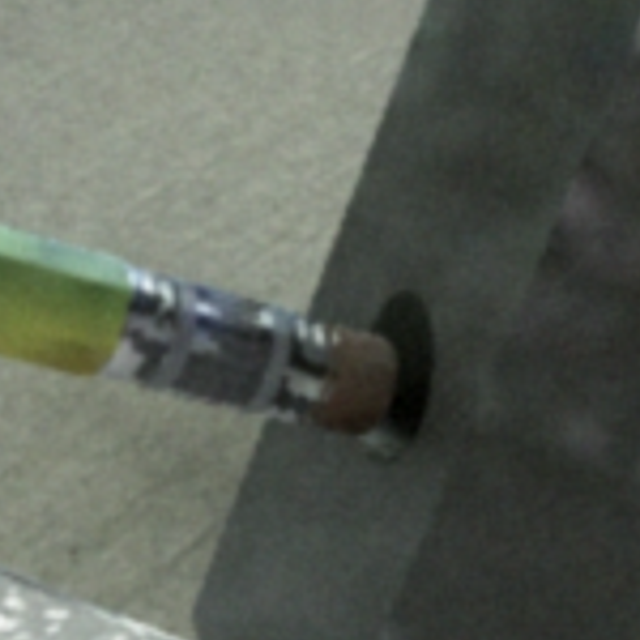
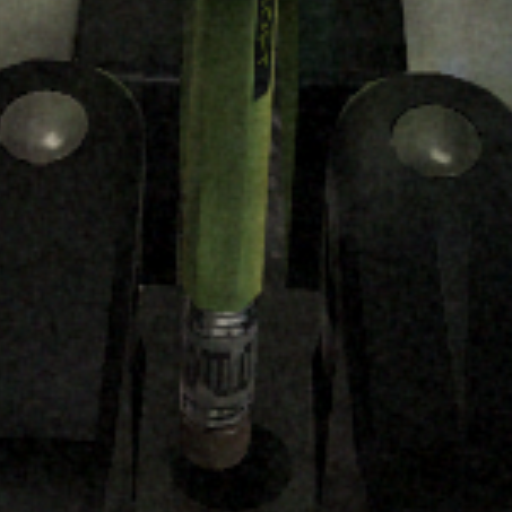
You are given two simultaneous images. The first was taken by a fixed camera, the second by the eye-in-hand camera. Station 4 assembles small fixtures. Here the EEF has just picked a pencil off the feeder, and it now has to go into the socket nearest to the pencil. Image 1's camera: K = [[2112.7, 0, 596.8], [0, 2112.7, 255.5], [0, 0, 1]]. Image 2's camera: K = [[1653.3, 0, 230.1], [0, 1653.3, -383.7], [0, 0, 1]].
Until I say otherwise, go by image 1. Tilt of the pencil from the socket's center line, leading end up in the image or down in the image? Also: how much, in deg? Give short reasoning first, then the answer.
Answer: Leading end at (374, 388)
20 mm back along its center line: (97, 316)
If it were straight, that would be at (87, 341)
The difference has a component of 26.1 px up in the image
At about 15.98 px/mm, that's 26.1 / 15.98 = 1.6 mm
Its tail end leans asin(1.6 / 20) = 5° that way, so its leading end points down in the image
Final answer: down, 5 deg
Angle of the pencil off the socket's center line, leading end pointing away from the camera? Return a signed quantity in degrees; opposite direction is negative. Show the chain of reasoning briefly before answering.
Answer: If it were straight, the pencil would be seen about 66° from end-on
It's seen about 63° from end-on
Its tail end leans 66 - 63 = 3° toward the camera, so its leading end points away from the camera
Final answer: 3
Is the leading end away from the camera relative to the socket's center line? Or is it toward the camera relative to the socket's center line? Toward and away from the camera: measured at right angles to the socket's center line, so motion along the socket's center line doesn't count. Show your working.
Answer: Image 1: leading end at (374, 388), socket at (392, 378)
Image 2: leading end at (214, 444), socket at (230, 463)
Let g be the gap along the axis, d the offset away from image 1's camera, and s the offset downward in image 1
s ≈ 0.8 mm
In image 1 it looks 1.1 mm out along the axis: 0.91 g + 0.42 d = 1.1
In image 2 it looks -1.7 mm across the axis (right is positive): 0.91 d - 0.42 s = -1.7
Solving: g = 1.9 mm, d = -1.5 mm
Final answer: toward
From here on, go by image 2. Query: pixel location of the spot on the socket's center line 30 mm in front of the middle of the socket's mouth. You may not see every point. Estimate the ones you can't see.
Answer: (246, 194)
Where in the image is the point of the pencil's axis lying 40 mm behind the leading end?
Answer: (229, 101)
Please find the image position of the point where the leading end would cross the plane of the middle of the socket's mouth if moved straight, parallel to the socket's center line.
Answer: (213, 460)
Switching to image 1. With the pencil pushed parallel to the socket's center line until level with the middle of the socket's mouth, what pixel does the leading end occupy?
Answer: (399, 392)
